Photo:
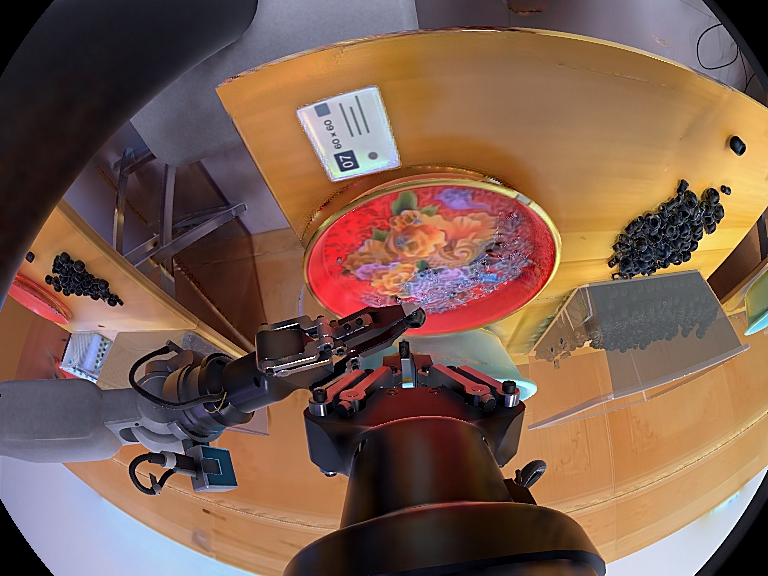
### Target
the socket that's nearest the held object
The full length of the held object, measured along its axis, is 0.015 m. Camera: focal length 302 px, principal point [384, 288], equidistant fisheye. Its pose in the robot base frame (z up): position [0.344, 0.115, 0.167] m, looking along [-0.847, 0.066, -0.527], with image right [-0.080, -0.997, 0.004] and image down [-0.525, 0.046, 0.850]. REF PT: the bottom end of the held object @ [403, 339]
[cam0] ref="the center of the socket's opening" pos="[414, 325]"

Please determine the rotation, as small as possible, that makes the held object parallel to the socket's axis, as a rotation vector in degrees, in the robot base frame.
[0, 13, 0]

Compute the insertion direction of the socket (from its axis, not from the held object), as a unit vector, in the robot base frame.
[0.00, 0.00, -1.00]

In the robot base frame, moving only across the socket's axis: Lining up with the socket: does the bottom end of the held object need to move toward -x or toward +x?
+x

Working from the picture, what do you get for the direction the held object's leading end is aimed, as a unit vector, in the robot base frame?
[0.22, 0.00, -0.98]

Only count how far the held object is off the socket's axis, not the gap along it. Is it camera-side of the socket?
No.

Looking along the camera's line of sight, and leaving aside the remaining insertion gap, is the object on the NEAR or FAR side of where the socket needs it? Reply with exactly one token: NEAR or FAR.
FAR

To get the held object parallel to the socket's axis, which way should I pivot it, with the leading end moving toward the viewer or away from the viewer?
away

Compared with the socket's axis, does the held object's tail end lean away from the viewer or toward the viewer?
away

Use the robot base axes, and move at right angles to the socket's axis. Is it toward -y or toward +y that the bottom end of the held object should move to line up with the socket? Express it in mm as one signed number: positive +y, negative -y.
-8.6

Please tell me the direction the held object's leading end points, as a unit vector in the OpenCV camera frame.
[-0.03, -0.94, 0.33]

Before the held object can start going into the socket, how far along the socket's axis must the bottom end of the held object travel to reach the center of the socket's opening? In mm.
7.1 mm

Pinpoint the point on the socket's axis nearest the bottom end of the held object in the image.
[415, 334]

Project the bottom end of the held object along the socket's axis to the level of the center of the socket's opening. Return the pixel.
[403, 331]

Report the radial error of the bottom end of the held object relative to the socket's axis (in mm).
13.2 mm
